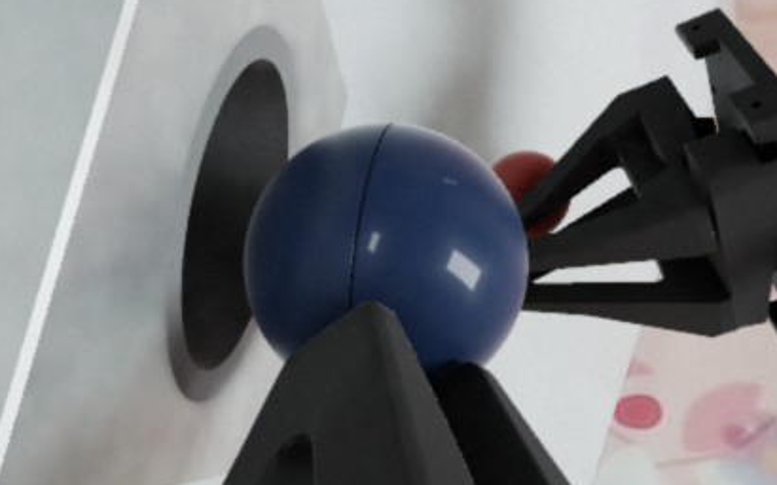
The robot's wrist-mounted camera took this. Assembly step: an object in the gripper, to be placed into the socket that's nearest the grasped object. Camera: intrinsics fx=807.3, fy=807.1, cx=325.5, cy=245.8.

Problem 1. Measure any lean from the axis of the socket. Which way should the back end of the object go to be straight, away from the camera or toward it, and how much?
Away from the camera, 5 degrees.
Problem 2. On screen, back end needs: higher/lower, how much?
Lower, 5°
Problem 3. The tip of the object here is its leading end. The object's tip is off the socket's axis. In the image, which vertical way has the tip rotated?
Down
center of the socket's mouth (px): (243, 216)
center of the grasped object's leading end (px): (253, 249)
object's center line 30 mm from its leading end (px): (486, 275)
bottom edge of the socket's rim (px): (212, 369)
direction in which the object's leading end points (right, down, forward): [-0.96, -0.10, 0.26]
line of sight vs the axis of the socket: 74°
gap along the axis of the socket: 2 mm
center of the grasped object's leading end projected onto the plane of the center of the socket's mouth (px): (237, 245)
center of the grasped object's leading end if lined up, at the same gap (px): (259, 219)
